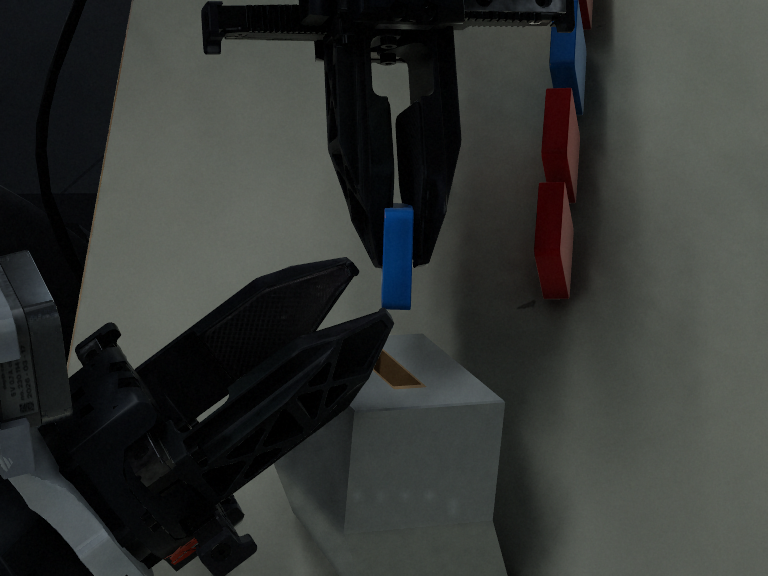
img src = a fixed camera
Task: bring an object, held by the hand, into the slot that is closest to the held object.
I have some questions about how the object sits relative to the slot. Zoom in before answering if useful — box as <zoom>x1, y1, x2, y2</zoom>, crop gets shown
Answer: <zoom>210, 130, 500, 420</zoom>
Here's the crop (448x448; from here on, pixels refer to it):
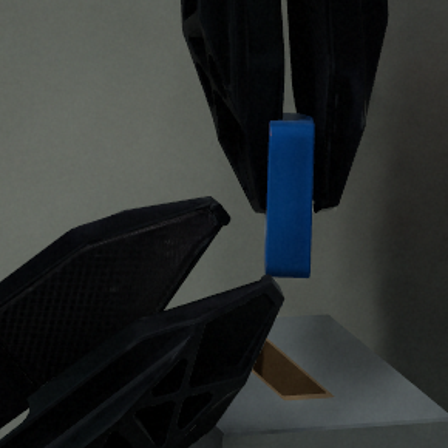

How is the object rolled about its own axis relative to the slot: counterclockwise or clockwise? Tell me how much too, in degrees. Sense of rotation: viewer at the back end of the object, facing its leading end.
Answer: 23° clockwise

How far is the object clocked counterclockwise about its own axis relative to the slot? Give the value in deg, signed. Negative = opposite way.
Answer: -23

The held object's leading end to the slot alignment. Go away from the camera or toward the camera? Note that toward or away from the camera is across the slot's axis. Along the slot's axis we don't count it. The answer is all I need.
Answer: away

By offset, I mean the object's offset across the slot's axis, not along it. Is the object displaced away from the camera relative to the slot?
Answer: No

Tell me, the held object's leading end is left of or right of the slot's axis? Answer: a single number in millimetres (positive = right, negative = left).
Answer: 0.8

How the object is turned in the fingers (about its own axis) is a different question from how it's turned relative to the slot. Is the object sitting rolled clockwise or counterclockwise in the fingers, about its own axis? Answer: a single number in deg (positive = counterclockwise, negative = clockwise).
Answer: -14

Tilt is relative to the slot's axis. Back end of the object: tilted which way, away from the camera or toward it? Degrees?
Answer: Away from the camera, 12°

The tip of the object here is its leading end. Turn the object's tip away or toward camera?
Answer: away

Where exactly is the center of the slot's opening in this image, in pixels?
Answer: [274, 367]

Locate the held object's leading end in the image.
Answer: [286, 270]

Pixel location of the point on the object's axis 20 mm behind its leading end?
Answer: [289, 175]

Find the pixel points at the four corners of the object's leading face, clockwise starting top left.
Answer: [263, 261], [307, 262], [310, 279], [265, 278]

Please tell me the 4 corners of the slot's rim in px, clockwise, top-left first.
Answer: [222, 342], [265, 339], [327, 393], [282, 396]

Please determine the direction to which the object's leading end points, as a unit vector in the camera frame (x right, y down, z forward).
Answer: [-0.03, 0.99, 0.11]

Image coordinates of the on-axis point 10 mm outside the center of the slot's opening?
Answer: [278, 322]

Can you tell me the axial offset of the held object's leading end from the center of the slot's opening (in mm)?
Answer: 22.5

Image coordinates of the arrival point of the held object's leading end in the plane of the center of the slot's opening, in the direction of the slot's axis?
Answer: [277, 371]

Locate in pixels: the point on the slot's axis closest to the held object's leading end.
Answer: [283, 266]

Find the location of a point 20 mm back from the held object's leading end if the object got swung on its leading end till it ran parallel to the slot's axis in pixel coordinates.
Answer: [294, 179]
